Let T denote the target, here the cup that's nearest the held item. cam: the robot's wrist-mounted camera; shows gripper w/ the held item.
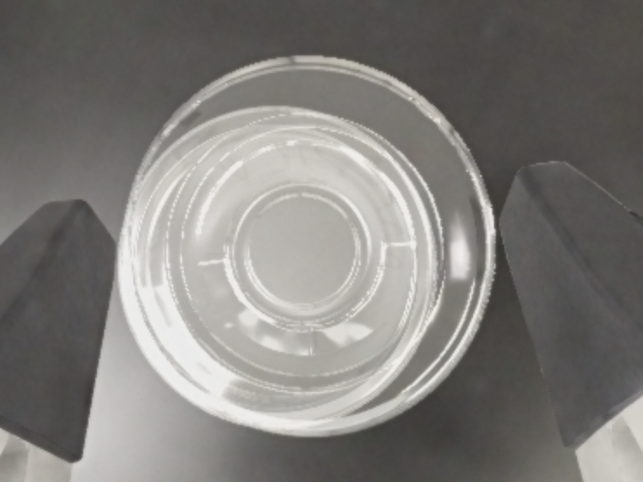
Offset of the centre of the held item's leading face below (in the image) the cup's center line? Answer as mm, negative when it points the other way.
-3
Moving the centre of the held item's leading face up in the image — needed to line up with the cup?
no
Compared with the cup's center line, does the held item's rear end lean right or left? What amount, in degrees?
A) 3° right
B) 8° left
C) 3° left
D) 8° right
A
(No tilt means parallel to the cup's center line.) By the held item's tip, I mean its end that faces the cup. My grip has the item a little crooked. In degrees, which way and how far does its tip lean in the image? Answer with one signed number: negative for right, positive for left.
3°
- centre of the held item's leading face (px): x=305, y=247
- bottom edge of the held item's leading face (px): x=305, y=435
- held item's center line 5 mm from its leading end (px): x=302, y=250
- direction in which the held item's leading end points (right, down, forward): [0.08, -0.03, 1.00]
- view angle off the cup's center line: 11°
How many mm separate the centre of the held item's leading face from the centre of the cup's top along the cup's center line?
Can't tell exactly when looking along the axis: roughly 0 to 7 mm. A look from the side would settle it.
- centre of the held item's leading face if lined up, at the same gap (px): x=265, y=271
